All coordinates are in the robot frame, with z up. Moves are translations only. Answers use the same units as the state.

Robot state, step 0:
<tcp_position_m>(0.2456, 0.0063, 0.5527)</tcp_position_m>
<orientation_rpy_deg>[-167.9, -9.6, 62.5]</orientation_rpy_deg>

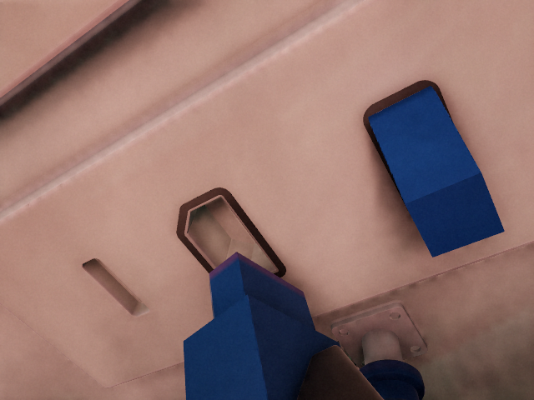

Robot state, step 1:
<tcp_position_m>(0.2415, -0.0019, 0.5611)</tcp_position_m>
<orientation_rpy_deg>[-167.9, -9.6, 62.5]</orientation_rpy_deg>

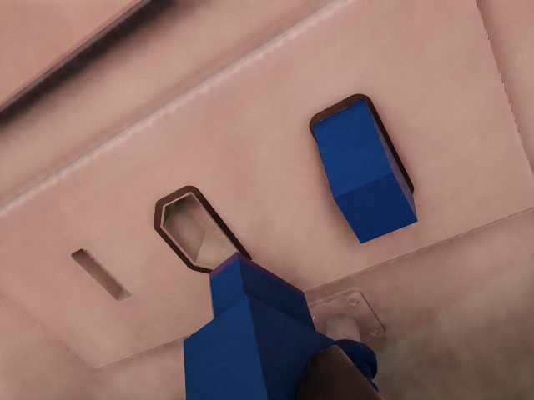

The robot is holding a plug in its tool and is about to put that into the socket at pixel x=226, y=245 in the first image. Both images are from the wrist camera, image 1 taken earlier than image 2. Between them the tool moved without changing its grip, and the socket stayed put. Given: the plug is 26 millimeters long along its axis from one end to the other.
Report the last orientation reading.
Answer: [-167.9, -9.6, 62.5]
